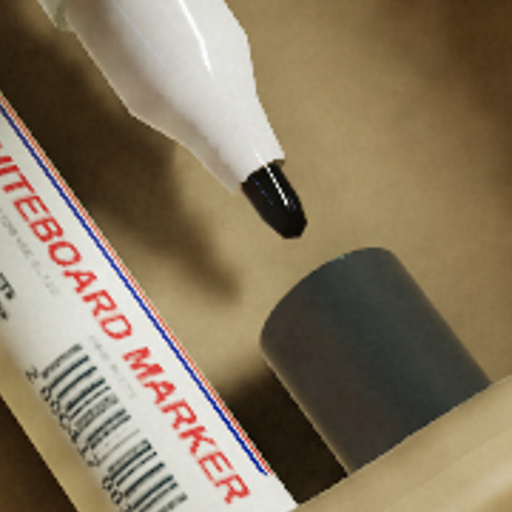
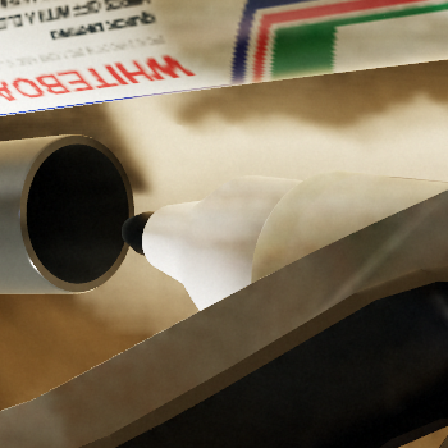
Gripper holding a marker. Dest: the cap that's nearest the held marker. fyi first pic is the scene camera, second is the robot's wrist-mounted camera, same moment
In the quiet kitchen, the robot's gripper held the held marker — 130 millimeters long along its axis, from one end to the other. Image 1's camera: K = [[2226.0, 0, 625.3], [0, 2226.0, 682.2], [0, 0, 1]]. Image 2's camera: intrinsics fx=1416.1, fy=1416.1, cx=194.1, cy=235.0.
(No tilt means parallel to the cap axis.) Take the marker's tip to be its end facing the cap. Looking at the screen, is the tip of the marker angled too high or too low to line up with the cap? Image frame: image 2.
Too high
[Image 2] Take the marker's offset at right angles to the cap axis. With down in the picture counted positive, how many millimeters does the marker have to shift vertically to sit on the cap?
-2 mm
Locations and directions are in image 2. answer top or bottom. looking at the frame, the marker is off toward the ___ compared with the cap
bottom
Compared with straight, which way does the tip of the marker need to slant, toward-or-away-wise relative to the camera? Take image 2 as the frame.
Toward the camera
